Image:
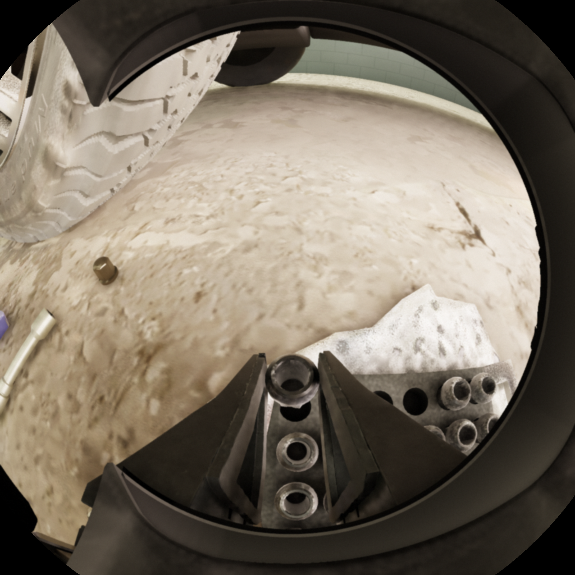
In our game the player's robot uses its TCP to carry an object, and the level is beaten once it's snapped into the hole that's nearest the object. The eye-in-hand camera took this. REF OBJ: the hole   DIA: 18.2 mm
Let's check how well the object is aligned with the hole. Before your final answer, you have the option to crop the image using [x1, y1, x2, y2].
[240, 350, 340, 450]
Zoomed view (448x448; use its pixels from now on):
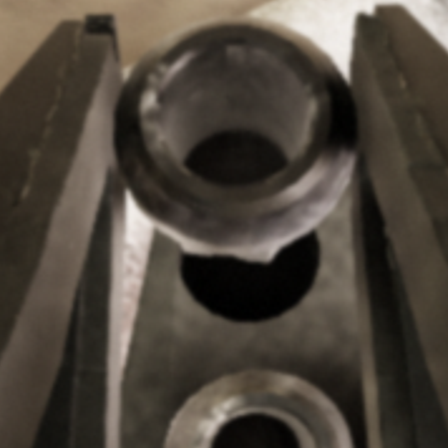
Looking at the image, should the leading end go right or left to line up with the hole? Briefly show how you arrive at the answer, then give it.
Leading end at (235, 191), hole at (248, 254)
Gap along the axis ≈ 27.8 mm
Pushed straight in, it lands at (232, 237)
Its miss has a component of 15.6 px left
Scale that way ≈ 7.73 px/mm
Offset = 15.6 / 7.73 = 2.0 mm
So: Right
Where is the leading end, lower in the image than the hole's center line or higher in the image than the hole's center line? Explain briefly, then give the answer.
Leading end at (235, 191), hole at (248, 254)
Gap along the axis ≈ 27.8 mm
Pushed straight in, it lands at (232, 237)
Its miss has a component of 16.9 px up in the image
Scale that way ≈ 7.33 px/mm
Offset = 16.9 / 7.33 = 2.3 mm
So: Higher
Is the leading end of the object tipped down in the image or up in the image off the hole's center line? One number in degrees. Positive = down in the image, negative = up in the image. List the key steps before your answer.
Leading end at (235, 191)
20 mm back along its center line: (235, 139)
If it were straight, that would be at (239, 142)
The difference has a component of 3.2 px up in the image
At about 10.47 px/mm, that's 3.2 / 10.47 = 0.3 mm
Its tail end leans asin(0.3 / 20) = 1° that way, so its leading end points down in the image
So: 1
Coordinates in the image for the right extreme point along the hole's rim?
(320, 252)
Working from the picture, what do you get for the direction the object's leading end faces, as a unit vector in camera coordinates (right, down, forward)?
[0.02, 0.62, 0.78]
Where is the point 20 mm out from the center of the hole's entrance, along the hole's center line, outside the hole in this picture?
(253, 225)
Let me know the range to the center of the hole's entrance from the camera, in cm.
14.7 cm
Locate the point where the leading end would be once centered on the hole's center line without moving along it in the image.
(255, 211)
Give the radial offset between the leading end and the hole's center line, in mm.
3.1 mm
